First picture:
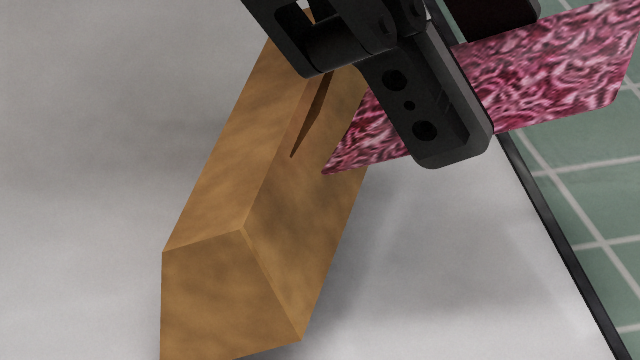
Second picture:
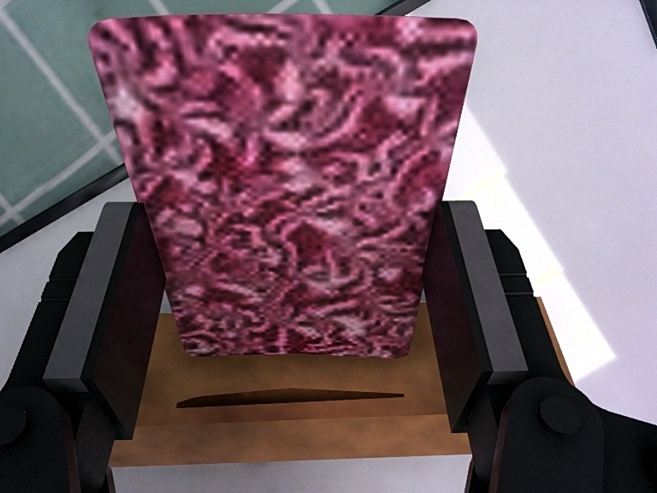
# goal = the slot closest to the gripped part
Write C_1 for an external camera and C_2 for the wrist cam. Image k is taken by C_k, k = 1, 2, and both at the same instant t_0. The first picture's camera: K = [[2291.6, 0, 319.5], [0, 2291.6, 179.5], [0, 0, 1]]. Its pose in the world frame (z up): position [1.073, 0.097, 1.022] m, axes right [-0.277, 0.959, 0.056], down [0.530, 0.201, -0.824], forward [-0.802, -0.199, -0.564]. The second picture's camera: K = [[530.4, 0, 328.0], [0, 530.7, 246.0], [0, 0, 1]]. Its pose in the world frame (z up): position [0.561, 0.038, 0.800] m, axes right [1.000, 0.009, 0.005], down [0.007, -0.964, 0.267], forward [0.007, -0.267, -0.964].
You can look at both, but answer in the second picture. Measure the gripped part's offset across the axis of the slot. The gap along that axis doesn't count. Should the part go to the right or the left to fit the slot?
It should go to the left.

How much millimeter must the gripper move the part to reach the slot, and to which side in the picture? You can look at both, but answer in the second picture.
3.8 mm to the left

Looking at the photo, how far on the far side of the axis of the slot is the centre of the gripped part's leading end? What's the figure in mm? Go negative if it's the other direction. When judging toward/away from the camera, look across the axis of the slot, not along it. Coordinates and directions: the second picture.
6.3

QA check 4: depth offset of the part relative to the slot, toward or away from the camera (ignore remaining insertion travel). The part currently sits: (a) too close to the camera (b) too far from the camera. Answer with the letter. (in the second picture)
b

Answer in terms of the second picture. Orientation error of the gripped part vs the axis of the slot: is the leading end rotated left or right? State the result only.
Left

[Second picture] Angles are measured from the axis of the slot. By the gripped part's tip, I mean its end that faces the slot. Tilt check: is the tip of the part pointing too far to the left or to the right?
left
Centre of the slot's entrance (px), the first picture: (316, 107)
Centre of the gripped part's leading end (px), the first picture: (347, 125)
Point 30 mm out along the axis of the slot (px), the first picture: (412, 76)
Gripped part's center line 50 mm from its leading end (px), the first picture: (510, 81)
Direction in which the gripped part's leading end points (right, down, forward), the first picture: [-0.86, 0.22, 0.46]
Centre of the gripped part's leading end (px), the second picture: (298, 355)
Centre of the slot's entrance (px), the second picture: (289, 395)
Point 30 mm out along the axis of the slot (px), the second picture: (275, 324)
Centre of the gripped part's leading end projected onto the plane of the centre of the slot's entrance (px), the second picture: (300, 371)
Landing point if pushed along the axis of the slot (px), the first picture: (324, 132)
